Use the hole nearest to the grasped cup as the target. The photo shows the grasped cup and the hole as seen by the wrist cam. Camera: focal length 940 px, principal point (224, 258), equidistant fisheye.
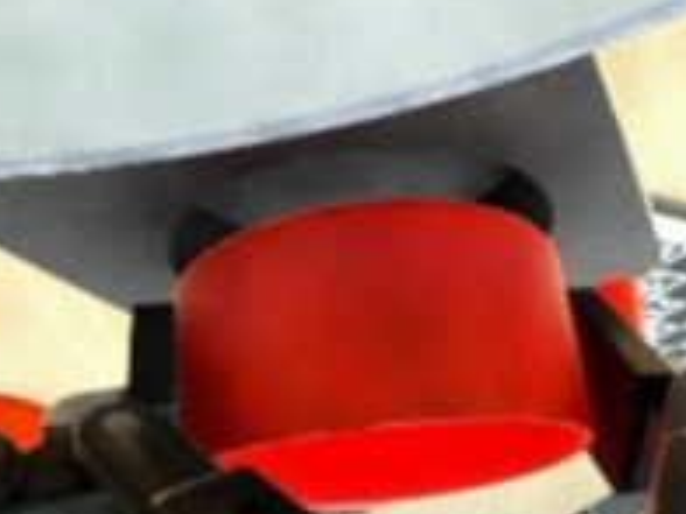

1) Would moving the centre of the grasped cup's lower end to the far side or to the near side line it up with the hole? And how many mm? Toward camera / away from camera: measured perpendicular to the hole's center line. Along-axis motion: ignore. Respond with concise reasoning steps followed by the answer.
Leading end at (364, 281), hole at (361, 248)
Gap along the axis ≈ 11.1 mm
Pushed straight in, it lands at (358, 227)
Its miss has a component of 21.5 px to the near side
Scale that way ≈ 2.22 px/mm
Offset = 21.5 / 2.22 = 9.7 mm
=> Far side, 9.7 mm

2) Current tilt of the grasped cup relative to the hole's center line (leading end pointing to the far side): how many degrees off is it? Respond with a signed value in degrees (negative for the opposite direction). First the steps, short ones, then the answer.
If it were straight, the grasped cup would be seen about 67° from end-on
It's seen about 68° from end-on
Its tail end leans 68 - 67 = 1° to the far side, so its leading end points to the near side
=> -1
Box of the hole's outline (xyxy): [167, 147, 554, 318]
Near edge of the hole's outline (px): (350, 149)
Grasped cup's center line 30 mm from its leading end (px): (382, 441)
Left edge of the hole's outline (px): (171, 269)
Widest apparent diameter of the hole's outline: 389 px
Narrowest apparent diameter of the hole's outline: 167 px
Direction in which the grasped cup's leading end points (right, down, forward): [-0.05, -0.91, 0.41]
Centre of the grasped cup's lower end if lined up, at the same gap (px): (367, 300)
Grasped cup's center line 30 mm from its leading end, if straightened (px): (380, 440)
